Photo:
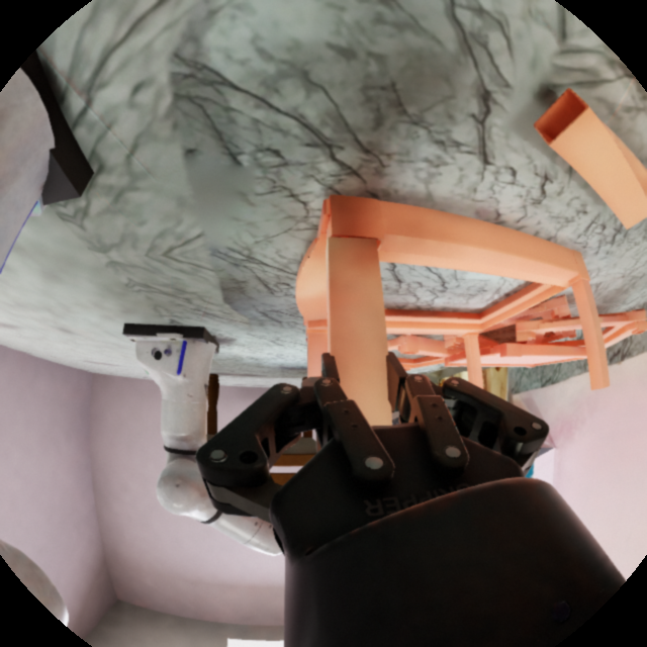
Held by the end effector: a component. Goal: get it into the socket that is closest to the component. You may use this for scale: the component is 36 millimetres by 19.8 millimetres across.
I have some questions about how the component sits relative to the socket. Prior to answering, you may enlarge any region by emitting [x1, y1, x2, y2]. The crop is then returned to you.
[240, 200, 460, 420]
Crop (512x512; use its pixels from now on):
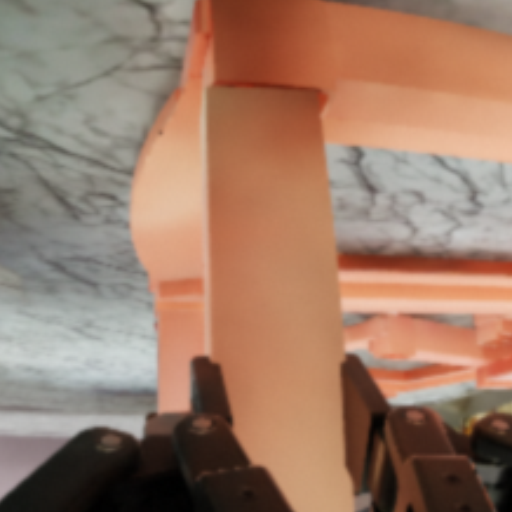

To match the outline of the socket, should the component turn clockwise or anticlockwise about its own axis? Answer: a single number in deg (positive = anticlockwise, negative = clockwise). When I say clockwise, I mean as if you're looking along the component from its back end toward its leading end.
-4

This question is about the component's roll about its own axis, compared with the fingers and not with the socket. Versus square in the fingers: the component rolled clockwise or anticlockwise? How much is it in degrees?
0 deg

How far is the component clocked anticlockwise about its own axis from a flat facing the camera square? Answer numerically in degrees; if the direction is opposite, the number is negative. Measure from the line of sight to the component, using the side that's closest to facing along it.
-10

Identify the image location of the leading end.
(258,105)

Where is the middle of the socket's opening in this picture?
(269,105)

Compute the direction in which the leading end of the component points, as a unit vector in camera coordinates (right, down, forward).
[-0.01, -0.95, 0.32]

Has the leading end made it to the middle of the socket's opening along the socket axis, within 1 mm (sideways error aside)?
yes

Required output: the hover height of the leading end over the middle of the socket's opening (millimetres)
1.0 mm

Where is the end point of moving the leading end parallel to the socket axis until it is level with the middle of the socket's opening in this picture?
(257,103)

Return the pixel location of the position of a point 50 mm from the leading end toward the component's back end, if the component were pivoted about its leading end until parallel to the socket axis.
(266,252)
